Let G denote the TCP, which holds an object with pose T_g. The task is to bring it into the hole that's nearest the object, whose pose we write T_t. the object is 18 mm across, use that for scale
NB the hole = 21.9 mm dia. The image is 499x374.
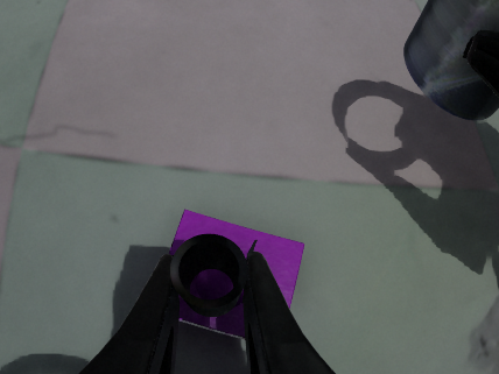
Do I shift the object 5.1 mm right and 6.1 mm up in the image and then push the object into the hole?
Not yet. Tilt the object's upper end 3° right, pivoting on its lower end. Then make that move, and slide it straight in.
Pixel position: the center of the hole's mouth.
[224, 279]
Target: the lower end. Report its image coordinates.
[211, 290]
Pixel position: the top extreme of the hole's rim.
[224, 251]
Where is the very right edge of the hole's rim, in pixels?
[253, 280]
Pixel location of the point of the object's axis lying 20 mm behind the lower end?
[210, 280]
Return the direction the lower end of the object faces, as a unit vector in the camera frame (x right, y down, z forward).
[-0.03, 0.54, 0.84]
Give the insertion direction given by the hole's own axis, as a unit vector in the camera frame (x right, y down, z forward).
[-0.08, 0.53, 0.84]
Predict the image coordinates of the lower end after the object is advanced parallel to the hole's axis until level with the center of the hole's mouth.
[210, 295]
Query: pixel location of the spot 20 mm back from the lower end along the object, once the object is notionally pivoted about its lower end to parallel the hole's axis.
[214, 281]
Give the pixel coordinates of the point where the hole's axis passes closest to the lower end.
[227, 272]
